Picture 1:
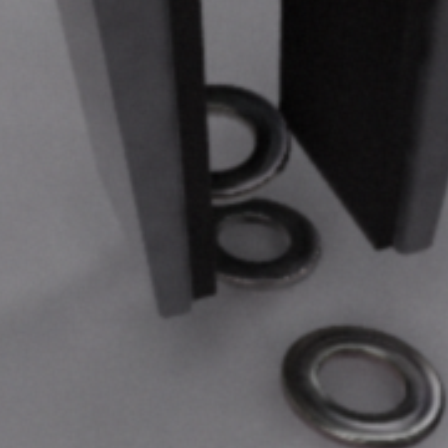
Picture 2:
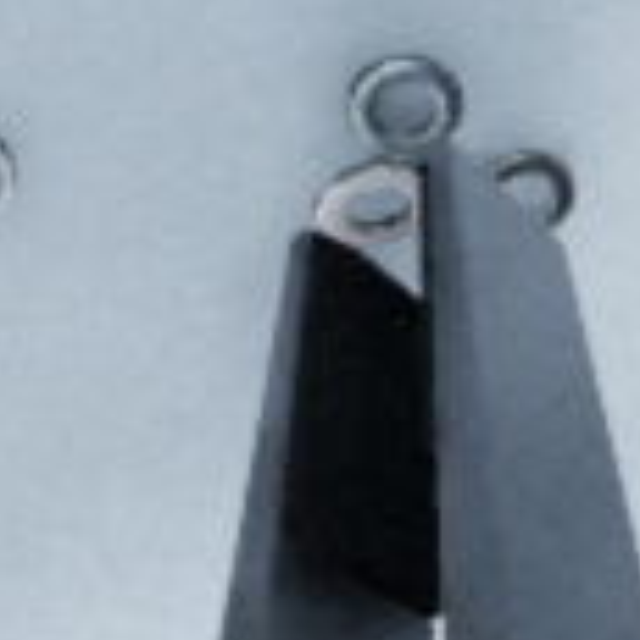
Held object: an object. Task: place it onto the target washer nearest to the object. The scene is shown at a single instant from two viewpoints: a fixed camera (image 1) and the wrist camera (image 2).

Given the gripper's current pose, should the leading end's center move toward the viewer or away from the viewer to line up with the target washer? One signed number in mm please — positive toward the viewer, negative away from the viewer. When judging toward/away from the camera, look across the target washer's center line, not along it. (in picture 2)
3.7

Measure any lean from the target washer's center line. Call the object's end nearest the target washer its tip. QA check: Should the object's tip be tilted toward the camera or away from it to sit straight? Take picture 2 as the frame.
The tip should be tilted 17.6° away from the camera.

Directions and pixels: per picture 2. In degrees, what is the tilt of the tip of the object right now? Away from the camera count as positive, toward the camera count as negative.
-17.6°

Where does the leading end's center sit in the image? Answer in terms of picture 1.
[214, 146]

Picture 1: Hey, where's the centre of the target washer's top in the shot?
[253, 237]

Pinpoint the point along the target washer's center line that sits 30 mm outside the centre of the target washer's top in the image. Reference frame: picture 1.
[283, 69]

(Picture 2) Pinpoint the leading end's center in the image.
[376, 199]

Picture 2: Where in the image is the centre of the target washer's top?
[405, 110]

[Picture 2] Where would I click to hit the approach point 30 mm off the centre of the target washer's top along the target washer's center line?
[426, 218]

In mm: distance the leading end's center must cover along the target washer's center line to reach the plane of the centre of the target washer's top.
18.5 mm

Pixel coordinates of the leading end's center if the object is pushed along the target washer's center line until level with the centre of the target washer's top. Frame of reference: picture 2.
[368, 135]

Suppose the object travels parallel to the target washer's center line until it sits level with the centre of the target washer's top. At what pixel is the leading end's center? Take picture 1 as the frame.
[202, 242]
